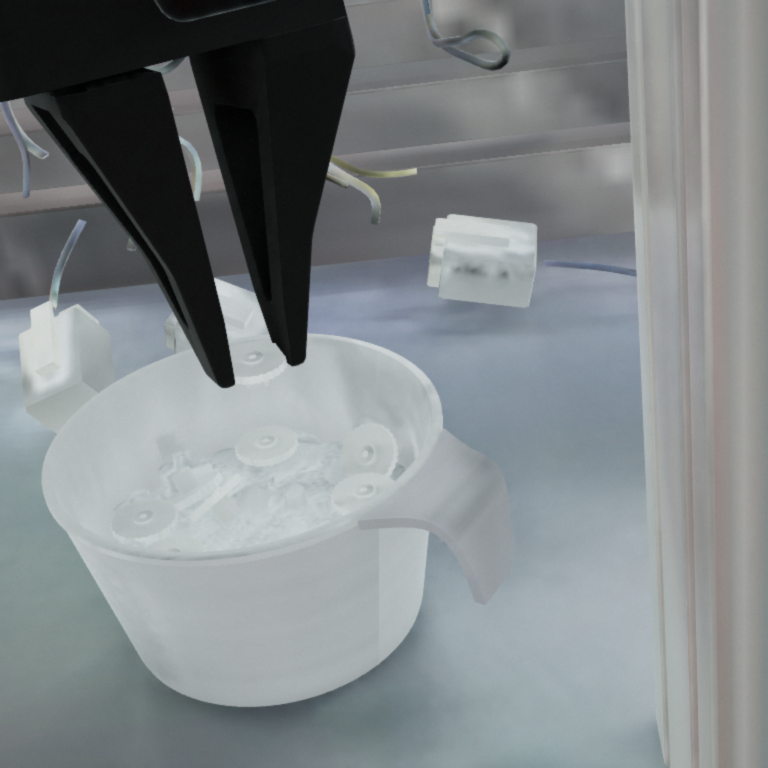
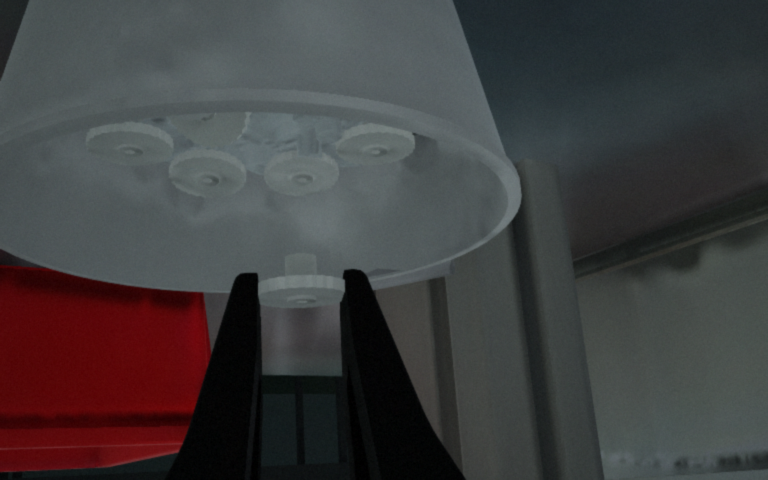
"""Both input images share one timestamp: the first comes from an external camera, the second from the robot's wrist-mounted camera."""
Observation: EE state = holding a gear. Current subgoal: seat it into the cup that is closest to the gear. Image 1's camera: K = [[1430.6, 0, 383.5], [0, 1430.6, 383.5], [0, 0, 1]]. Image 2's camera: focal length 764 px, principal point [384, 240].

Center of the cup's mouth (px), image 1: [241, 432]
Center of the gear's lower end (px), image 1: [258, 384]
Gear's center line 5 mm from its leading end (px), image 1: [254, 366]
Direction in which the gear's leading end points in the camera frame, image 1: [0.12, 0.84, 0.53]
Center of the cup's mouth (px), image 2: [256, 228]
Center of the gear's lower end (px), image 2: [300, 257]
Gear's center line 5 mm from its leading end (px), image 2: [301, 286]
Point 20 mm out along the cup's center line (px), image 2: [257, 340]
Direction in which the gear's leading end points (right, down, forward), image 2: [-0.06, -0.96, 0.28]
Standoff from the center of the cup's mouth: 0.73 cm
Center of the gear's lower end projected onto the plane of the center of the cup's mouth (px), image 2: [299, 216]
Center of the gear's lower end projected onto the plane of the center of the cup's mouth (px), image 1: [263, 410]
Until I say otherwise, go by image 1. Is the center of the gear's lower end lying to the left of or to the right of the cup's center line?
Right
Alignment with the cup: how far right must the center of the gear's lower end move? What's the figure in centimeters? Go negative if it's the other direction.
-0.60
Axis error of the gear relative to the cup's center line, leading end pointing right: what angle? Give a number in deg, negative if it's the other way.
-0.2
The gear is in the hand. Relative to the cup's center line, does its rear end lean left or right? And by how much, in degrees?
Right, 0.2°
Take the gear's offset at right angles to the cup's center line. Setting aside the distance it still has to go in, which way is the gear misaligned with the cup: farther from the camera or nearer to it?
Farther
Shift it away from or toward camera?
Toward
